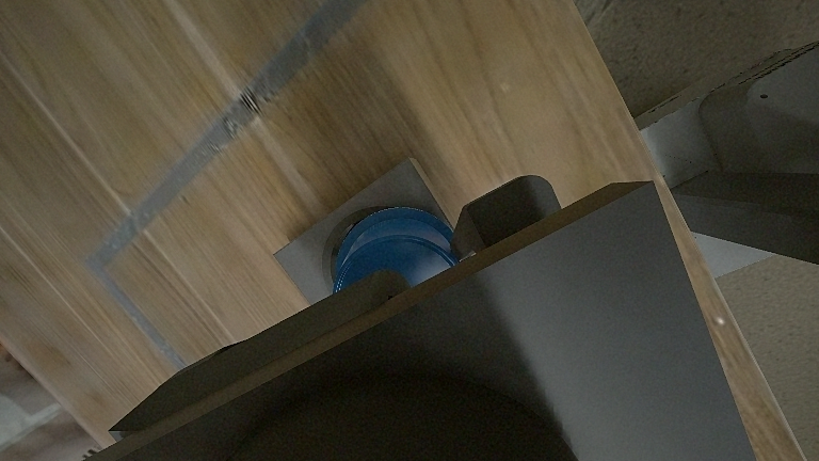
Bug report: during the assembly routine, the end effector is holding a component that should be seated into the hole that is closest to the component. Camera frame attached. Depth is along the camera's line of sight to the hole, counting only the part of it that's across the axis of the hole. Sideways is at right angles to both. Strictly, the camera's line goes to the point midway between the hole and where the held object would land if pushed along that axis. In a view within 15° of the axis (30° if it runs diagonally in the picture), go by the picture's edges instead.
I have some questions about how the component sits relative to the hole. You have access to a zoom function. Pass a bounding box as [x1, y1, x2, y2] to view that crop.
[220, 100, 540, 420]
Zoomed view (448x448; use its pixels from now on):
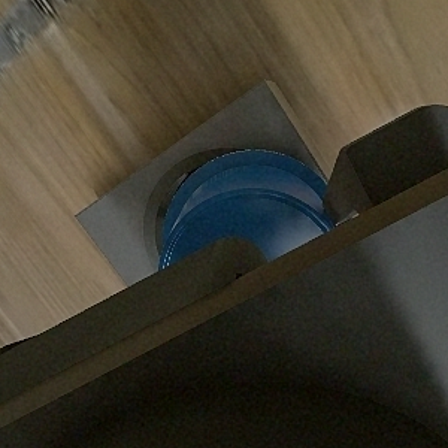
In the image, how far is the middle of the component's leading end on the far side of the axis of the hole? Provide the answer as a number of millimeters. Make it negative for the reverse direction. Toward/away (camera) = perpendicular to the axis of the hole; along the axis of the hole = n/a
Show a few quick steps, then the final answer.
Leading end at (254, 239), hole at (232, 242)
Gap along the axis ≈ 11.1 mm
Pushed straight in, it lands at (259, 230)
Its miss has a component of 24.6 px closer to the camera
Scale that way ≈ 1.83 px/mm
Offset = 24.6 / 1.83 = 13.4 mm
Answer: -13.4
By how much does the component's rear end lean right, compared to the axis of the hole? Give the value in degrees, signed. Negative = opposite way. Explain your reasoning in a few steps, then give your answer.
Leading end at (254, 239)
10 mm back along its center line: (254, 246)
If it were straight, that would be at (250, 248)
The difference has a component of 2.6 px right
At about 2.33 px/mm, that's 2.6 / 2.33 = 1.1 mm
Its rear end leans asin(1.1 / 10) = 6° that way, so its leading end points left
Answer: 6
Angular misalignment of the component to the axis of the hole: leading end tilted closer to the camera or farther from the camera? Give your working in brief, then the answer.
Leading end at (254, 239)
10 mm back along its center line: (254, 246)
If it were straight, that would be at (250, 248)
The difference has a component of 3.8 px closer to the camera
At about 2.1 px/mm, that's 3.8 / 2.1 = 1.8 mm
Its rear end leans asin(1.8 / 10) = 10° that way, so its leading end points farther from the camera
Answer: farther
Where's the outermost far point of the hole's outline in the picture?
(198, 303)
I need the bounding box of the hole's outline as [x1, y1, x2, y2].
[154, 161, 315, 315]
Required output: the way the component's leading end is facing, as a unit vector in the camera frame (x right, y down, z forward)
[-0.02, -0.14, 0.99]
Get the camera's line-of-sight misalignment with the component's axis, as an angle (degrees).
18 deg
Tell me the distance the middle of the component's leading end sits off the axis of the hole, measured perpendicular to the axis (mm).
16.0 mm
